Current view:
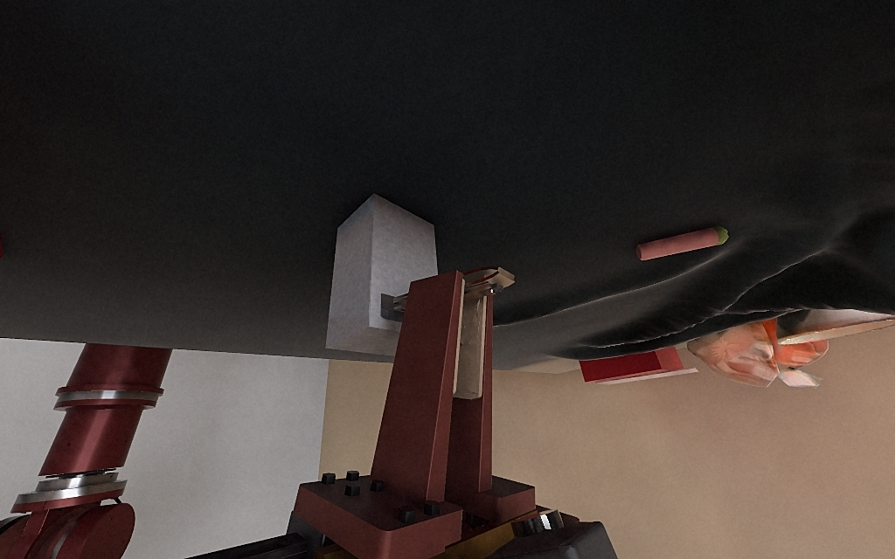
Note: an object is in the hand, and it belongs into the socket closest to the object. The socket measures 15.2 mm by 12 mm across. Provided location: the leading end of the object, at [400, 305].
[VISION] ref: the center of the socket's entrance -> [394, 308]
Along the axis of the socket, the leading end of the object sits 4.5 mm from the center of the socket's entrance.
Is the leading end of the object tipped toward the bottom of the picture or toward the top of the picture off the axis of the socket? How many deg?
9° up
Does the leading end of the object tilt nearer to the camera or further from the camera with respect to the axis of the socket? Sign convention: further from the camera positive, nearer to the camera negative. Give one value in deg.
0
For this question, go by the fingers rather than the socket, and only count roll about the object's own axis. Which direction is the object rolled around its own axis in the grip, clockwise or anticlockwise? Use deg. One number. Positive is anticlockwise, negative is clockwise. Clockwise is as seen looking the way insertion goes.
6
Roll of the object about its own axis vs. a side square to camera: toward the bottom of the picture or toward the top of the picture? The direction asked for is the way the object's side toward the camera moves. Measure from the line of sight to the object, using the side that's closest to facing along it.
up
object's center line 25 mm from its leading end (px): [442, 294]
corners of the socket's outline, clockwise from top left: [380, 292], [407, 300], [407, 323], [380, 318]
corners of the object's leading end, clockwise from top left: [393, 297], [408, 301], [408, 314], [392, 310]
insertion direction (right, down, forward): [-0.71, 0.37, 0.60]
